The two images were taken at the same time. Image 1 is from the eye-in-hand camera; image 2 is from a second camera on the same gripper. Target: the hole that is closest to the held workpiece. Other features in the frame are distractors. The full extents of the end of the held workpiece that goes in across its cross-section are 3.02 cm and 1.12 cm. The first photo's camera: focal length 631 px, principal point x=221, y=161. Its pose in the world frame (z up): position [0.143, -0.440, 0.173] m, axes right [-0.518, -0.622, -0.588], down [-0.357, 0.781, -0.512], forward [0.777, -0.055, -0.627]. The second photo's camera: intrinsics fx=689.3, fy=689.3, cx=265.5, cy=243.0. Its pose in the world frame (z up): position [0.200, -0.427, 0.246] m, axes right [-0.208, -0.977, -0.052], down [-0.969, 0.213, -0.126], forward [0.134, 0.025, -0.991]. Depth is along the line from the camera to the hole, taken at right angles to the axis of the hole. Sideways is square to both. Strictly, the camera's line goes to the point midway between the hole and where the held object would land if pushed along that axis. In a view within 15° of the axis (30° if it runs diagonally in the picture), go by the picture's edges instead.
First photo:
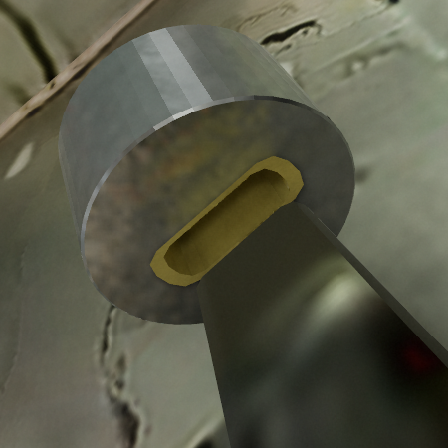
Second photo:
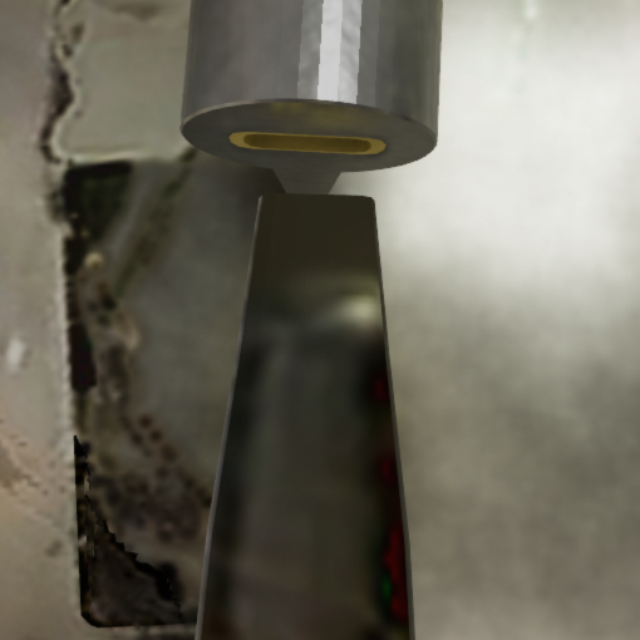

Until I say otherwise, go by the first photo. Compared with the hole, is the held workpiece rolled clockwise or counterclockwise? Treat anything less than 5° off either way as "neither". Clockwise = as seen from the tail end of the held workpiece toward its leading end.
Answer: neither

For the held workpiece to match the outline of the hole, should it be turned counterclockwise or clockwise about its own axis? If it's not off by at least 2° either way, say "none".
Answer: none

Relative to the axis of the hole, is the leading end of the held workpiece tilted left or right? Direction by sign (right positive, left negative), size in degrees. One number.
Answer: 0.9

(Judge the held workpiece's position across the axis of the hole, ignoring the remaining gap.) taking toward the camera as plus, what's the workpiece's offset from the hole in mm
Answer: +3.6 mm

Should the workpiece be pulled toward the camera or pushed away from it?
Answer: pushed

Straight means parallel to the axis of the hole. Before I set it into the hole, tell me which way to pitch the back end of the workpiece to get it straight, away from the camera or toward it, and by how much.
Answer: Away from the camera by 8.9°

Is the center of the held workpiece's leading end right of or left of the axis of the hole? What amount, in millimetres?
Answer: right, 2.3 mm

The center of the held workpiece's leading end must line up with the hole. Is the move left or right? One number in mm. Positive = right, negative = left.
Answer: -2.3

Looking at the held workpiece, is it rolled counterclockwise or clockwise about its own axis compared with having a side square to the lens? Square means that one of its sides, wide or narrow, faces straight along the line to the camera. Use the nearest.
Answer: counterclockwise
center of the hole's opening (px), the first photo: x=227, y=224
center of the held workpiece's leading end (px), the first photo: x=256, y=255
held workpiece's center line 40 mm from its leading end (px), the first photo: x=342, y=419
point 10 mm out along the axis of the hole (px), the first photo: x=243, y=255
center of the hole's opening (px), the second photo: x=306, y=143
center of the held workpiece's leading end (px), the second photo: x=316, y=201
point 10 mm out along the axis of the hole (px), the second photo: x=304, y=182
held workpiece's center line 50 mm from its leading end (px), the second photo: x=310, y=414
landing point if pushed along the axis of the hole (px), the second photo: x=320, y=141
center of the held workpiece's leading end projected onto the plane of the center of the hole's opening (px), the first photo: x=230, y=208

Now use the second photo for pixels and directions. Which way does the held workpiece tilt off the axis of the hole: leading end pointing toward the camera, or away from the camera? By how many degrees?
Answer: away, 8.7°

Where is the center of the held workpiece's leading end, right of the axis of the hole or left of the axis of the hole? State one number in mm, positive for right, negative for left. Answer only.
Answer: 3.2
